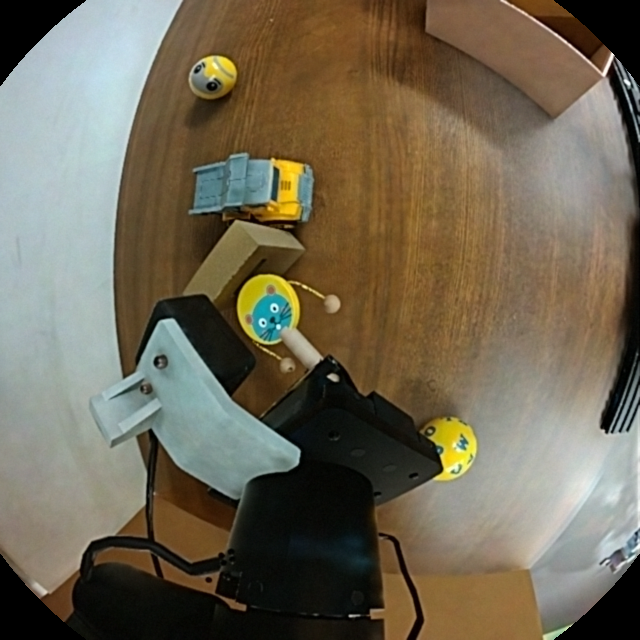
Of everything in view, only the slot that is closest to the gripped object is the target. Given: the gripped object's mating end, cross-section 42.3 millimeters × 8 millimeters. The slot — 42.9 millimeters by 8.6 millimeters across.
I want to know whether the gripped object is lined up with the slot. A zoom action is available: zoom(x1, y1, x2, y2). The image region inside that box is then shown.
zoom(160, 240, 340, 420)
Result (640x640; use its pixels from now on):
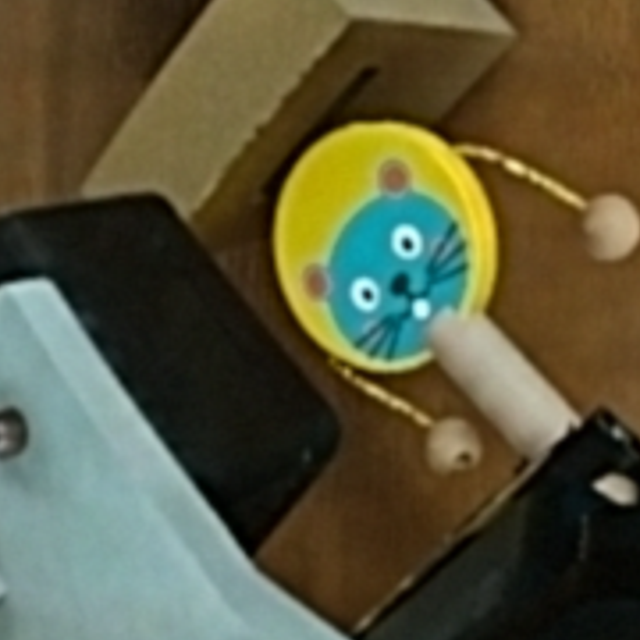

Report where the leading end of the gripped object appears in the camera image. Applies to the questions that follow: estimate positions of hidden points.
(305, 164)

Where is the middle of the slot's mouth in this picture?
(312, 136)

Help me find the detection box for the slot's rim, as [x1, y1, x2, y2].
[247, 66, 382, 204]

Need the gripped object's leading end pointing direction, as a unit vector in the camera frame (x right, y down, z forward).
[-0.68, -0.71, 0.16]

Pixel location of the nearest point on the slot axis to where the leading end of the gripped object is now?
(325, 151)

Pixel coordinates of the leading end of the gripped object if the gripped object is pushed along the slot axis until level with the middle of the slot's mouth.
(293, 149)

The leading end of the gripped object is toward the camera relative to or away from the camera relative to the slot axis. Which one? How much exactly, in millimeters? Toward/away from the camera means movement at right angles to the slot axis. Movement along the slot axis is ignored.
Can't tell exactly from this view: somewhere between 10.0 mm toward and 1.0 mm away. I'd look again from closer, or from another side.

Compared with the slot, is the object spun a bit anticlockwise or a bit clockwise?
anticlockwise

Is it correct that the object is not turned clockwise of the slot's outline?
Yes

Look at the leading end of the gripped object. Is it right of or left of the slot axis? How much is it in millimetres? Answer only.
Left, 5.0 mm

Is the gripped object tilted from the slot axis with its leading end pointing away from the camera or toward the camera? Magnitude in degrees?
Away, 8°

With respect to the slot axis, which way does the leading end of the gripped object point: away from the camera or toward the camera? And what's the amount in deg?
Away, 8°

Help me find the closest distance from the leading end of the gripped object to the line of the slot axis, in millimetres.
5.5 mm
